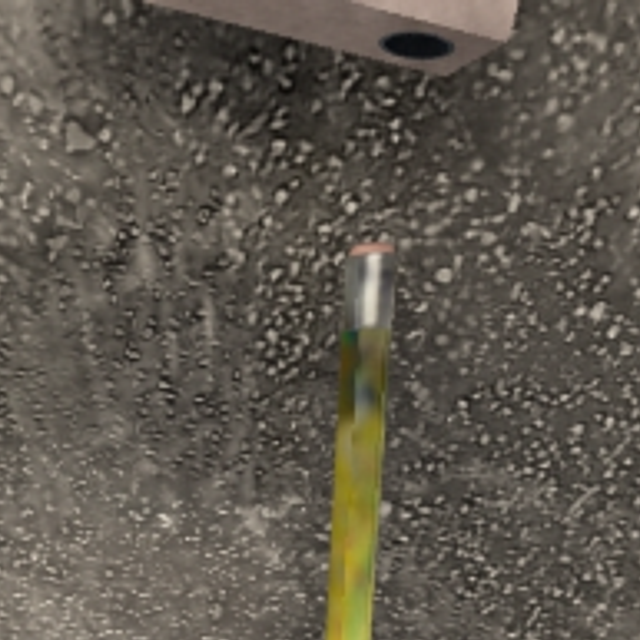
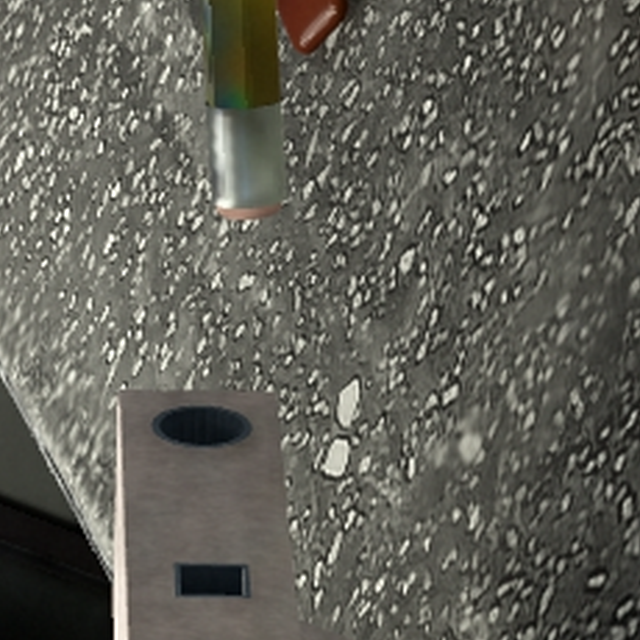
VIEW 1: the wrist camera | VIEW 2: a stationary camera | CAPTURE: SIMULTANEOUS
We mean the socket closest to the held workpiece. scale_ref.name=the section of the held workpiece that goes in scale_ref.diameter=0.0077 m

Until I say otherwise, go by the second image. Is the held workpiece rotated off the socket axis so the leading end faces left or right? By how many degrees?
Right, 5°
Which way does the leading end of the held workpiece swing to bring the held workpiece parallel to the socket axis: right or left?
Left
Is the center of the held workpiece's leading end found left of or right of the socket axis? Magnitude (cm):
Right, 0.42 cm
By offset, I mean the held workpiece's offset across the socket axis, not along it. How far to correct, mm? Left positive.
4.2 mm
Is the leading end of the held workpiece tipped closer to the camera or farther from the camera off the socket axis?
Closer
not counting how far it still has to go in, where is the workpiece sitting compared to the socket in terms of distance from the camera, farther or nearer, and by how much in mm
farther, 1.5 mm
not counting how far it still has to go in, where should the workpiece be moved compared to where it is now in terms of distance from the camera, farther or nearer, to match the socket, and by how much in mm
nearer, 1.5 mm
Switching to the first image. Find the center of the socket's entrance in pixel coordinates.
[416, 46]
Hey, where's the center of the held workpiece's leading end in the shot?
[369, 245]
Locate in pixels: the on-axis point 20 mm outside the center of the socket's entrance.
[378, 219]
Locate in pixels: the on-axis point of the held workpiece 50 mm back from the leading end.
[348, 582]
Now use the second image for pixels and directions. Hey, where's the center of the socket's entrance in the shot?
[201, 426]
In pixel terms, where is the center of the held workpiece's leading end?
[250, 214]
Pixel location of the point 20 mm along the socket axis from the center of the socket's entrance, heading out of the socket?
[207, 244]
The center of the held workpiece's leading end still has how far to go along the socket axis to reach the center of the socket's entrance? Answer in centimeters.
2.27 cm
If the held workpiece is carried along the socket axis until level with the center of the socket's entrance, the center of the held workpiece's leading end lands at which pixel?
[242, 421]
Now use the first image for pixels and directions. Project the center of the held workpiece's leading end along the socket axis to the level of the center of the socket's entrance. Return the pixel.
[410, 57]
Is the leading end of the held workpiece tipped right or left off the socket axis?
Left
